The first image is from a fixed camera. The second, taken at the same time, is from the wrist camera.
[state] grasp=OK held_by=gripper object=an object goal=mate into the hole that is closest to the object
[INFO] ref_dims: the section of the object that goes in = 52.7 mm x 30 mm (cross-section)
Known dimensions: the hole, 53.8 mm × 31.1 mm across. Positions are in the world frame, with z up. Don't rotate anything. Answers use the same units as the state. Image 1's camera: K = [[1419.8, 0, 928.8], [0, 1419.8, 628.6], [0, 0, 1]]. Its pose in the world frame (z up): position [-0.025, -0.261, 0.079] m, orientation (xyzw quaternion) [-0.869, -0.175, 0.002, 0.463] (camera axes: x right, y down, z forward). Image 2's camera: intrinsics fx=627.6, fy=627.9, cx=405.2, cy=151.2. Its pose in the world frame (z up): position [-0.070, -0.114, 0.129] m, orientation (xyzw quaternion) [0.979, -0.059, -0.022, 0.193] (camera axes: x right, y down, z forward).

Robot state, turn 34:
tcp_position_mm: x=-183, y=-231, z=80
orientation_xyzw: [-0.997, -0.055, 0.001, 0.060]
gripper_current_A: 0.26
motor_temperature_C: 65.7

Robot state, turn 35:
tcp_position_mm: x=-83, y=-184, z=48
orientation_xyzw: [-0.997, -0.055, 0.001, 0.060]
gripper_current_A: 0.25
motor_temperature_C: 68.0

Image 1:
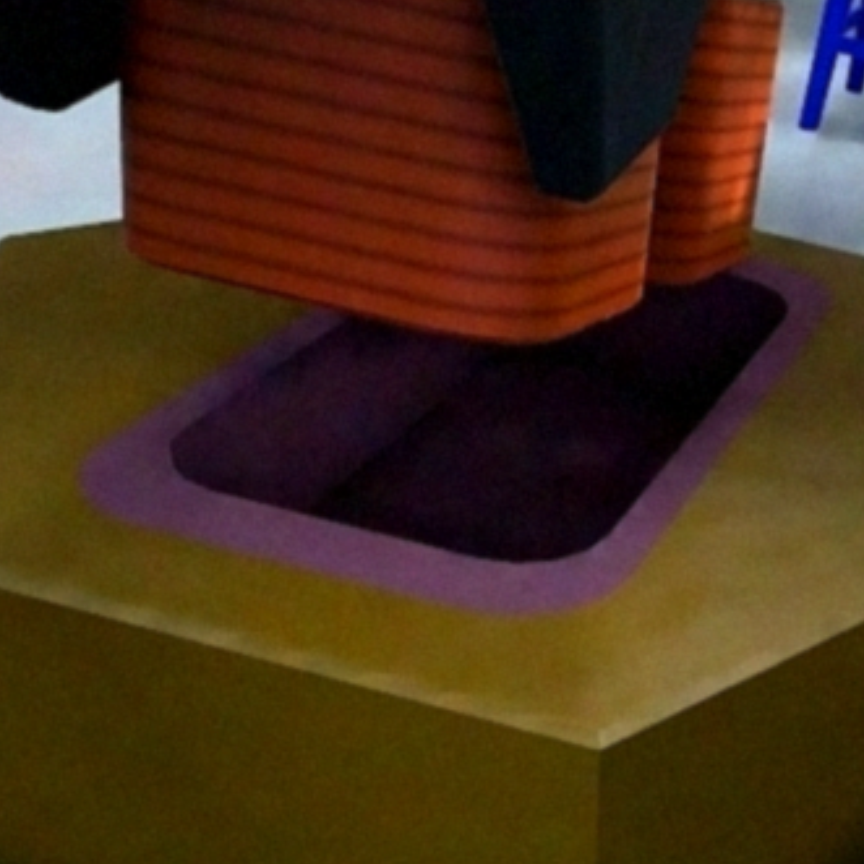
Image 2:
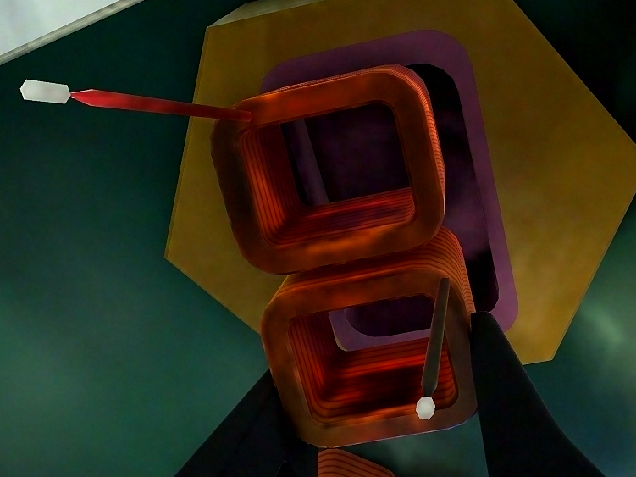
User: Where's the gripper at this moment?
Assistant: x=-83, y=-184, z=48

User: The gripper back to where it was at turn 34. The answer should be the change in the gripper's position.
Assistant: x=-100, y=-47, z=32

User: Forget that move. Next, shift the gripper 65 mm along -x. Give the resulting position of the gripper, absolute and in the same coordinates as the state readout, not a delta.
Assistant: x=-148, y=-184, z=48

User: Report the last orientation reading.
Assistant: [-0.997, -0.055, 0.001, 0.060]
